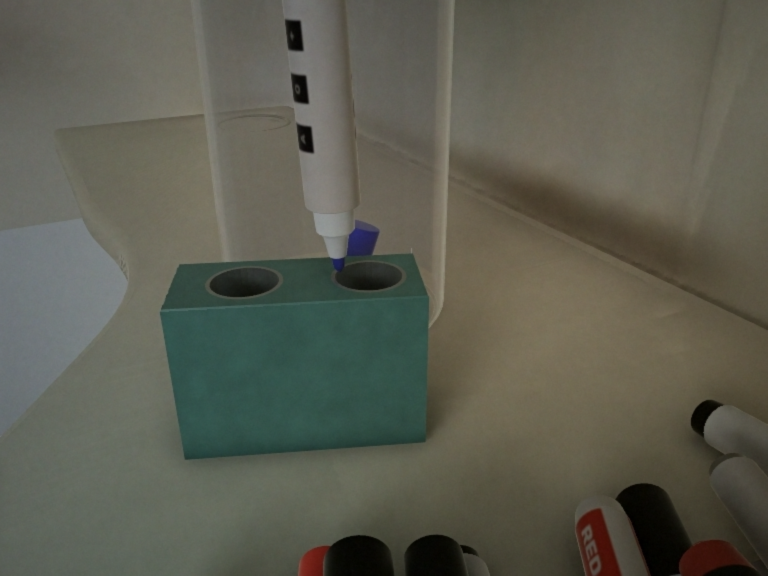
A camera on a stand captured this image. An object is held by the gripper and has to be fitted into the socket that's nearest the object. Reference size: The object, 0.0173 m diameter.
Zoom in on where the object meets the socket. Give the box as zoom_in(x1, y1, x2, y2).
zoom_in(200, 90, 480, 370)
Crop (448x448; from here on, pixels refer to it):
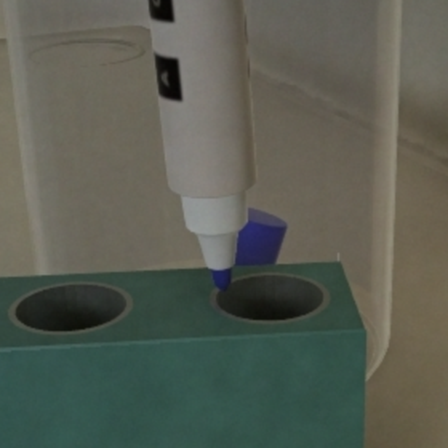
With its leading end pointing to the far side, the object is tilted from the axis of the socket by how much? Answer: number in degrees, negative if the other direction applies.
2
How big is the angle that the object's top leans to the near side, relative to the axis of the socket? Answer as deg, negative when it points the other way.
2
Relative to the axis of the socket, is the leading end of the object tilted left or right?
right
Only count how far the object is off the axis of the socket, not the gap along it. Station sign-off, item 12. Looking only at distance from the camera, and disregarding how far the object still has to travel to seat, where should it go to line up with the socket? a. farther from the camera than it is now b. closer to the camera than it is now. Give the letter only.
b
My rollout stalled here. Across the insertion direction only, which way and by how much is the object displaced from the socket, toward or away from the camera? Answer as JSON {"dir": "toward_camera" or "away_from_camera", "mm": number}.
{"dir": "away_from_camera", "mm": 3.0}
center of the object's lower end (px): (223, 290)
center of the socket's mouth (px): (269, 297)
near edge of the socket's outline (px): (271, 320)
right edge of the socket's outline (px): (323, 295)
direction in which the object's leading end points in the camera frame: [0.05, 0.88, 0.47]
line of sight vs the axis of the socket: 65°
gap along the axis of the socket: 0.4 mm
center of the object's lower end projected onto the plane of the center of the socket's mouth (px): (223, 292)
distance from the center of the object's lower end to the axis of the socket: 9.9 mm
